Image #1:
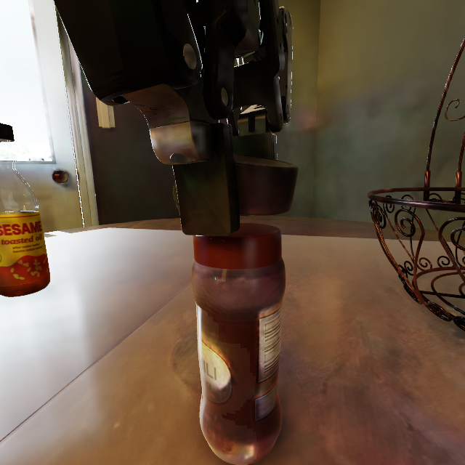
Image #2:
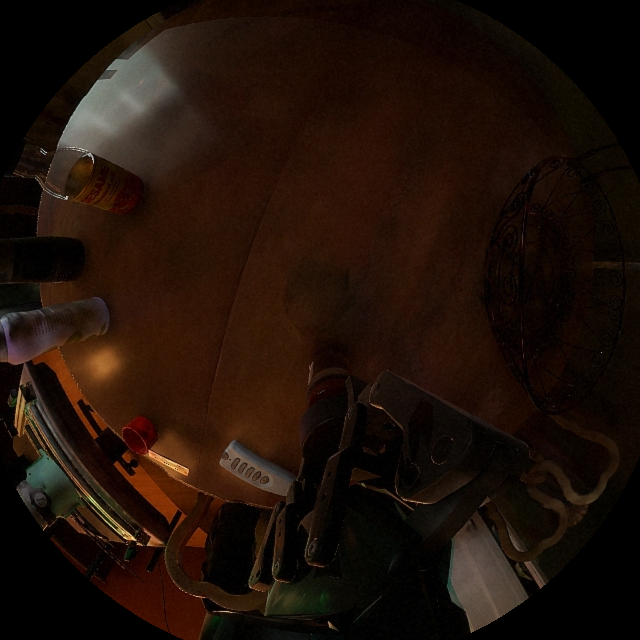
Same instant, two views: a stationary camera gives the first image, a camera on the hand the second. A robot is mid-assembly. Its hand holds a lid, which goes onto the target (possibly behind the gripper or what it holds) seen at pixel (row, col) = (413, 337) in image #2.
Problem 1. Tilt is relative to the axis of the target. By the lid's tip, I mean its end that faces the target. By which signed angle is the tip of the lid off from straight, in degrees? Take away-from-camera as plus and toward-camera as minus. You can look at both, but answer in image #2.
-10°

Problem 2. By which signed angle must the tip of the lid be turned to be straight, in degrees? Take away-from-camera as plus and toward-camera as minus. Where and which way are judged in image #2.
+10°

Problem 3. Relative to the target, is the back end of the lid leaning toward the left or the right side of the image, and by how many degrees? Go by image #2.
Toward the right side, 6 degrees

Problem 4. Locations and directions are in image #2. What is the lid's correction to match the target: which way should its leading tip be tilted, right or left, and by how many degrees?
Right, 6 degrees
